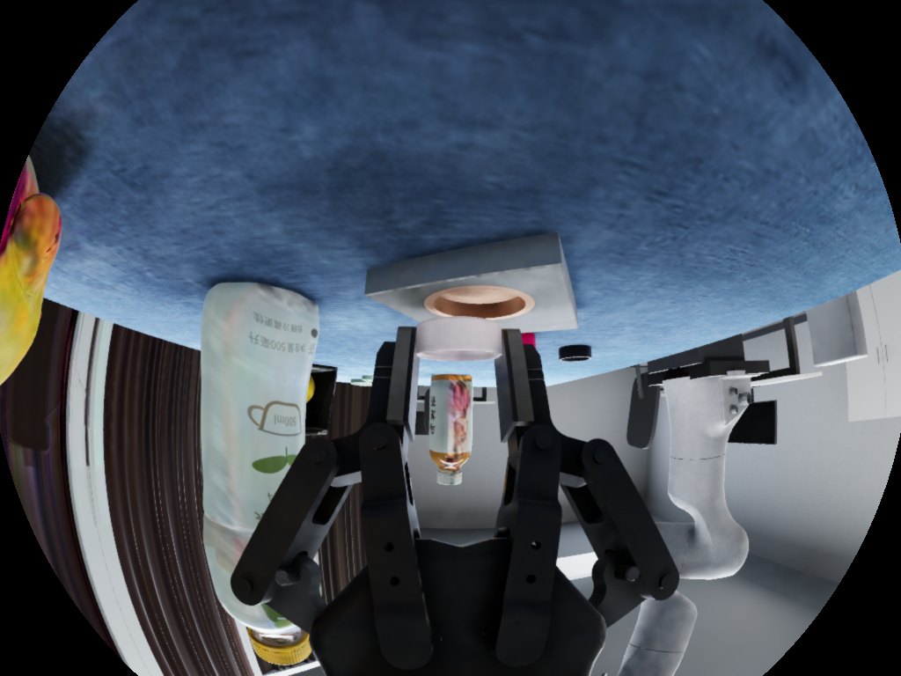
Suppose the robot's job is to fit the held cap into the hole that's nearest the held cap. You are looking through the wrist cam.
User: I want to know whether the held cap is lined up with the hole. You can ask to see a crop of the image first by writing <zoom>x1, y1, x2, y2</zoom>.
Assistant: <zoom>320, 250, 560, 490</zoom>
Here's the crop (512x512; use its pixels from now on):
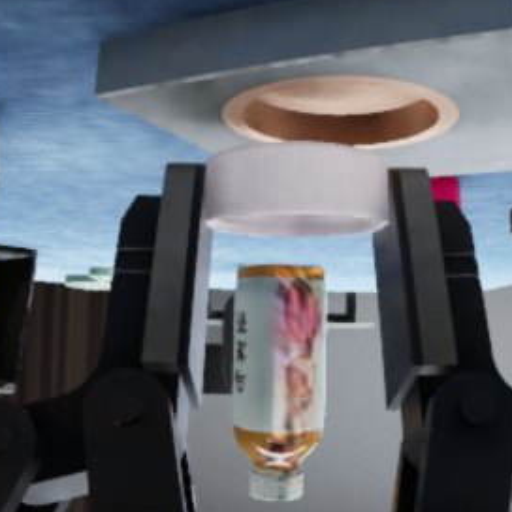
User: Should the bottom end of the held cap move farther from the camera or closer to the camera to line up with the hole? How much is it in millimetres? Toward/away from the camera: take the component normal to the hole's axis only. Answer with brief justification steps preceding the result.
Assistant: Leading end at (296, 161), hole at (340, 119)
Gap along the axis ≈ 9.0 mm
Pushed straight in, it lands at (297, 113)
Its miss has a component of 5.6 px closer to the camera
Scale that way ≈ 1.72 px/mm
Offset = 5.6 / 1.72 = 3.3 mm
Answer: farther, 3.3 mm
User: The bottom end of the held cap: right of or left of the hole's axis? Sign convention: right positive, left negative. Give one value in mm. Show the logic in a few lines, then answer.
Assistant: Leading end at (296, 161), hole at (340, 119)
Gap along the axis ≈ 9.0 mm
Pushed straight in, it lands at (297, 113)
Its miss has a component of 43.5 px left
Scale that way ≈ 5.53 px/mm
Offset = 43.5 / 5.53 = 7.9 mm
Answer: -7.9
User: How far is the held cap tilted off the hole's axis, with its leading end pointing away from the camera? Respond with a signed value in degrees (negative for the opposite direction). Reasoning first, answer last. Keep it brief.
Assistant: If it were straight, the held cap would be seen about 76° from end-on
It's seen about 77° from end-on
Its back end leans 77 - 76 = 1° farther from the camera, so its leading end points closer to the camera
Answer: -1
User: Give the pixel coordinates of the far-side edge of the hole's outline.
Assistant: (337, 145)
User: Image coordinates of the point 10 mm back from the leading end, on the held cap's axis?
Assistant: (295, 218)
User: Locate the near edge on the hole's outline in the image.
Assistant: (344, 84)
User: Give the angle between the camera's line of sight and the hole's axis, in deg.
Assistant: 72°
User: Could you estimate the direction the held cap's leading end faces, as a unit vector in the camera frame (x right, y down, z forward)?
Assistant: [0.01, -0.98, 0.19]
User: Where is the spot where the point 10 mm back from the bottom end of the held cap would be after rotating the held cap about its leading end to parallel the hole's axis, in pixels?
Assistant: (295, 218)
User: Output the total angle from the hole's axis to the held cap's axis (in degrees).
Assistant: 2°
